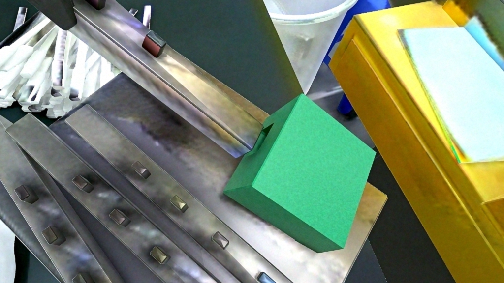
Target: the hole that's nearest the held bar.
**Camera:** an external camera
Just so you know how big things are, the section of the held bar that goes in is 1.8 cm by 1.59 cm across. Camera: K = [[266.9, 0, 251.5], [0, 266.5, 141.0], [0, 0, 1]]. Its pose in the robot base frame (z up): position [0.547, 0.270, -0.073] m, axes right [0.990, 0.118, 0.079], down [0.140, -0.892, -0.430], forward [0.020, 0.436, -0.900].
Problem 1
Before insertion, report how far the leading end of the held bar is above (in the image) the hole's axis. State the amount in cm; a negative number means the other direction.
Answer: -0.39
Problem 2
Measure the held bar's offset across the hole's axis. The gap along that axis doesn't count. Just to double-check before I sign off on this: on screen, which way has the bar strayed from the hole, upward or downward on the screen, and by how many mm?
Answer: Downward, 3.9 mm
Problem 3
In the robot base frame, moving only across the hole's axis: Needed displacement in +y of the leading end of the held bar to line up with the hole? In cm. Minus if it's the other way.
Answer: 0.47
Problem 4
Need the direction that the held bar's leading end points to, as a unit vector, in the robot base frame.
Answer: [0.83, -0.32, -0.46]
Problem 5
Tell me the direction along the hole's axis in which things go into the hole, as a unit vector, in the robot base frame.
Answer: [0.87, -0.33, -0.37]
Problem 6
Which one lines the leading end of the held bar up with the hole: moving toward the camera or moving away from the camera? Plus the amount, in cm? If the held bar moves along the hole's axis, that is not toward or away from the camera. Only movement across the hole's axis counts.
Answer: Can't tell exactly from this view: somewhere between 0.10 cm toward and 1.00 cm away. I'd look again from closer, or from another side.
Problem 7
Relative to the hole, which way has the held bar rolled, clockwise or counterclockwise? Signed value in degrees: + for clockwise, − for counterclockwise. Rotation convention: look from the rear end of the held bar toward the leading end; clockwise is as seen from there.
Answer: -11.1
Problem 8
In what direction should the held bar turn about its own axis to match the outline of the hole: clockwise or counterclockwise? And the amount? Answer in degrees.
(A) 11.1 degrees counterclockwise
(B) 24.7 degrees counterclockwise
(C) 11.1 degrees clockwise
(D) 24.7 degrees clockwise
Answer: C
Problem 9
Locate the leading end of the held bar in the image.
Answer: x=250, y=142
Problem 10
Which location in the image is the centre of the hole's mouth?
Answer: x=259, y=140
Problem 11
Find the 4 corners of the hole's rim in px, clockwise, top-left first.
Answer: x=260, y=130, x=274, y=122, x=258, y=151, x=245, y=157
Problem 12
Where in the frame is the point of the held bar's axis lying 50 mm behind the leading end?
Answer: x=172, y=79
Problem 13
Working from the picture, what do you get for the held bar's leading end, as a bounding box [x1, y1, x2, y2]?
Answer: [236, 125, 265, 159]
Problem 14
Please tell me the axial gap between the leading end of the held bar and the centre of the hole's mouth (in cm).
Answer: 0.37 cm
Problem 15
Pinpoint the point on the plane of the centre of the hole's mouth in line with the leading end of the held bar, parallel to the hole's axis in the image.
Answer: x=256, y=146
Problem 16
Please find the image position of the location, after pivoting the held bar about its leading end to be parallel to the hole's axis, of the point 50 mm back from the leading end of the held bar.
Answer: x=169, y=84
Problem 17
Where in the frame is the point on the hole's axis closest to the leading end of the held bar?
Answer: x=254, y=136
